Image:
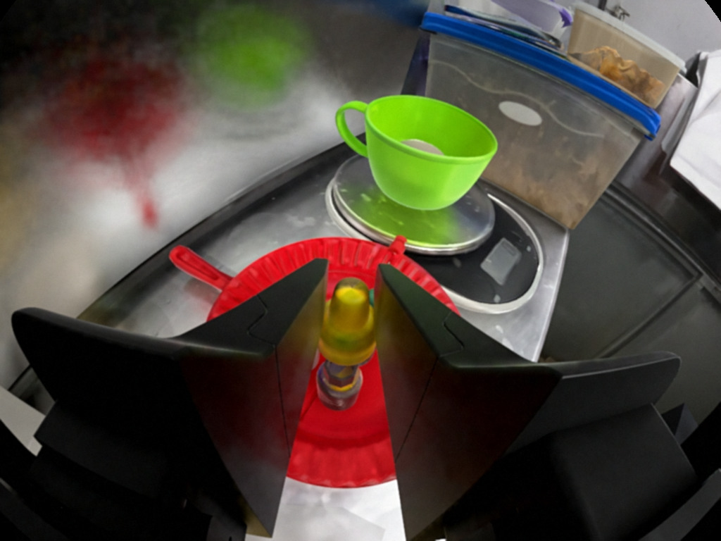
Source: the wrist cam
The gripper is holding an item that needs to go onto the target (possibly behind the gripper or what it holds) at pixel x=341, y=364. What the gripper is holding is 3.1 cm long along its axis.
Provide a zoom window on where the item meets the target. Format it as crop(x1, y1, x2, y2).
crop(250, 230, 450, 430)
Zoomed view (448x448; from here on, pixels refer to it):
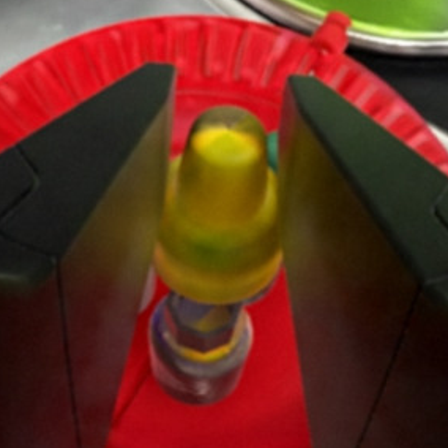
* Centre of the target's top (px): (204, 301)
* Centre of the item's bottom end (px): (214, 246)
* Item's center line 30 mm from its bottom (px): (229, 136)
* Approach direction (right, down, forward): [-0.10, 0.62, 0.77]
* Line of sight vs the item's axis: 26 deg
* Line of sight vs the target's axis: 21 deg
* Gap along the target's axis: 39 mm
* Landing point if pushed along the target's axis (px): (203, 325)
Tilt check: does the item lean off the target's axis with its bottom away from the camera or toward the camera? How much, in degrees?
0 deg
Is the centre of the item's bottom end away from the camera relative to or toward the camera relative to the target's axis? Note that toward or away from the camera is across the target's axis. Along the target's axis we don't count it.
Toward
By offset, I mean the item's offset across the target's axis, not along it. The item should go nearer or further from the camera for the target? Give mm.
Further, 5 mm.
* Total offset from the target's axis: 5 mm
